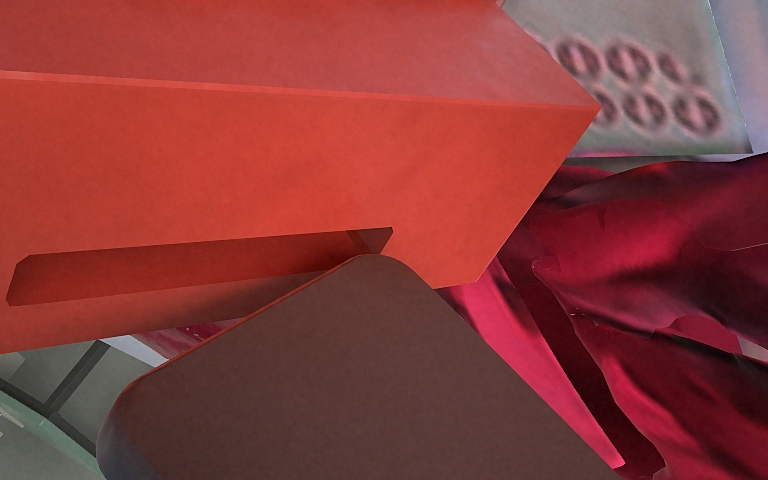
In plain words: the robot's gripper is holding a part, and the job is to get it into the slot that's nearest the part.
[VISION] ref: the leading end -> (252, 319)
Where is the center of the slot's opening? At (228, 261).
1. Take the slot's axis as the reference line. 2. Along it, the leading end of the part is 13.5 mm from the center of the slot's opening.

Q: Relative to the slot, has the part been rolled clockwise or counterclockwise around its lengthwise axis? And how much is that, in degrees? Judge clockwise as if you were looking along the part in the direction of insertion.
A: Counterclockwise, 1°
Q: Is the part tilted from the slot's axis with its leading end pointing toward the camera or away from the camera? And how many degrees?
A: Toward, 14°
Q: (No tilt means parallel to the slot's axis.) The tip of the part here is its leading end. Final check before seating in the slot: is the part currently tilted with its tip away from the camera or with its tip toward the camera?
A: It is tilted with its tip 14° toward the camera.
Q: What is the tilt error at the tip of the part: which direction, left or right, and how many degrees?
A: Left, 11°
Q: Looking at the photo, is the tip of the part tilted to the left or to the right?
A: To the left.
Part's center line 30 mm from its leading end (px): (368, 442)
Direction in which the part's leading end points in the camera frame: [-0.70, -0.68, 0.22]
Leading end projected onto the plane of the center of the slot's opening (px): (219, 266)
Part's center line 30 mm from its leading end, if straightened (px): (335, 456)
